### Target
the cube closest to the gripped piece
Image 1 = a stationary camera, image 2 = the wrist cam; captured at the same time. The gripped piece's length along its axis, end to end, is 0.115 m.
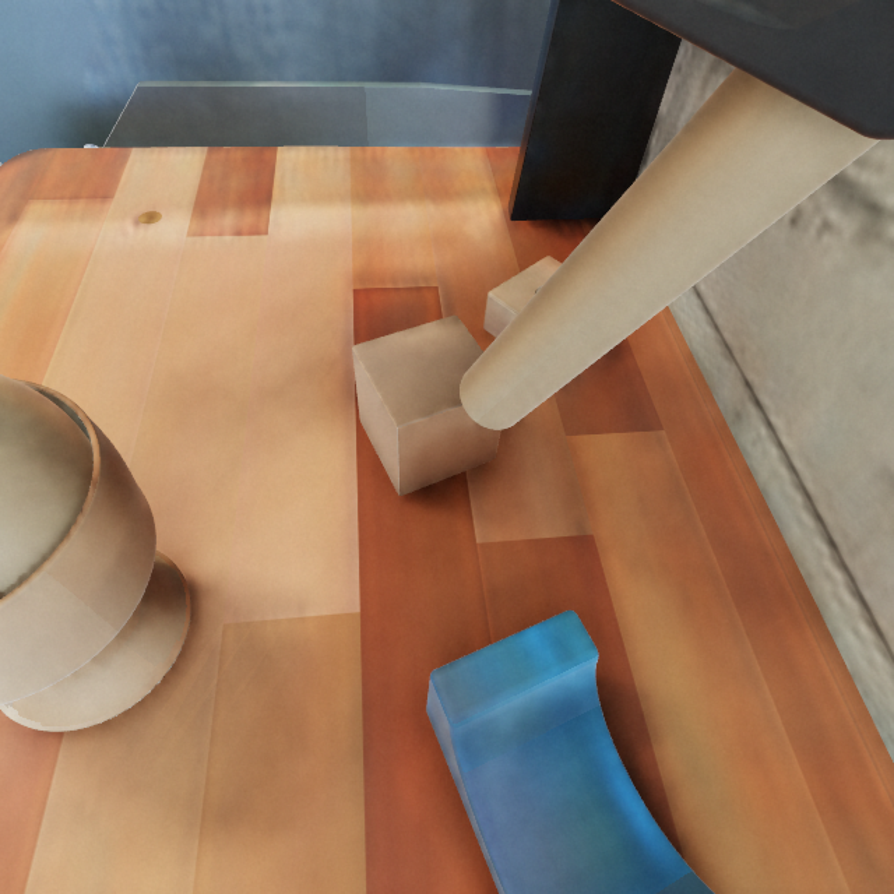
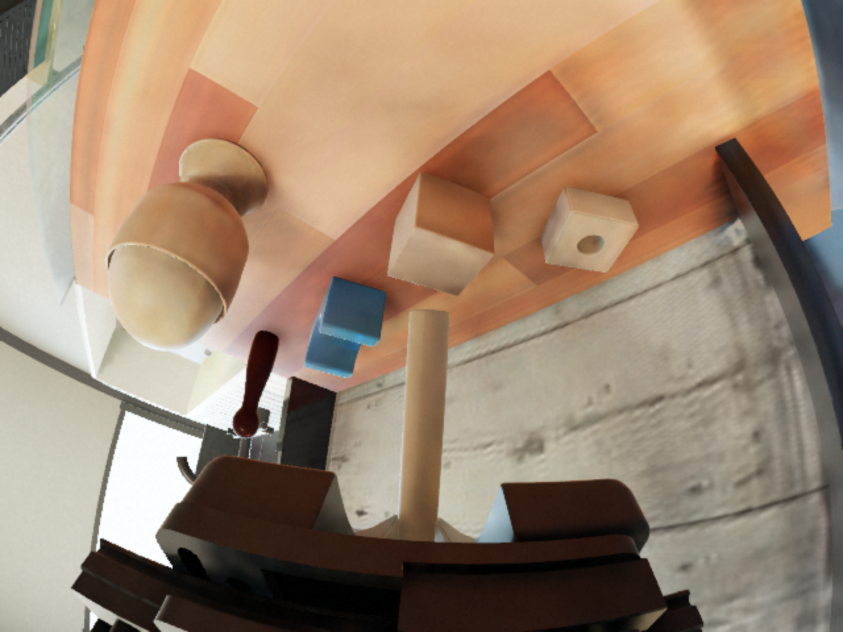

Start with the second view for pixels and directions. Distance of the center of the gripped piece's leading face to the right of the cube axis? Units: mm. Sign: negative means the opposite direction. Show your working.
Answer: Leading end at [429, 312], cube at [438, 265]
Gap along the axis ≈ 6.7 mm
Pushed straight on, it lands at [430, 297]
Its miss has a component of 6.1 px to the left
Scale that way ≈ 2.71 px/mm
Offset = 6.1 / 2.71 = 2.3 mm
So: -2.3
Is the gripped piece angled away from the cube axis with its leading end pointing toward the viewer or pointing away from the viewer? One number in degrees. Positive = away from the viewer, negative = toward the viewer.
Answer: -24
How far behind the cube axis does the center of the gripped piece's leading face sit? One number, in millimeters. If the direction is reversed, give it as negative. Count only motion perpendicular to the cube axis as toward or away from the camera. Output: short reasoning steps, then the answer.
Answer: The second view: leading end at [429, 312], cube at [438, 265]
The first view: leading end at [491, 397], cube at [429, 366]
Let g be the gap along the axis, d the offset away from the second view's camera, and s the offset to the right in the second view
s ≈ -2.3 mm
In the second view it looks 18.0 mm out along the axis: 0.77 g + 0.63 d + 0.01 s = 18.0
In the first view it looks -6.1 mm out along the axis: 0.69 g - 0.47 d + 0.55 s = -6.1
Solving: g = 6.8 mm, d = 20.3 mm
So: 20.3
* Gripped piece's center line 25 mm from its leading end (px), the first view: [551, 343]
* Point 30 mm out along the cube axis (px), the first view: [433, 261]
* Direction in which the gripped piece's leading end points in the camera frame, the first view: [-0.37, 0.31, 0.88]
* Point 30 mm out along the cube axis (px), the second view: [434, 341]
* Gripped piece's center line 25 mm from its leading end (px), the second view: [426, 378]
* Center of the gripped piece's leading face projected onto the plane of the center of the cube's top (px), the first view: [488, 416]
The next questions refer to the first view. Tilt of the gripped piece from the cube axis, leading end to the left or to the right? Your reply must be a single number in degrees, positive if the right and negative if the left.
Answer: -20
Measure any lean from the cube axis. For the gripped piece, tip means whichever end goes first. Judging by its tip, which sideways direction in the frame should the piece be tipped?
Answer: Right
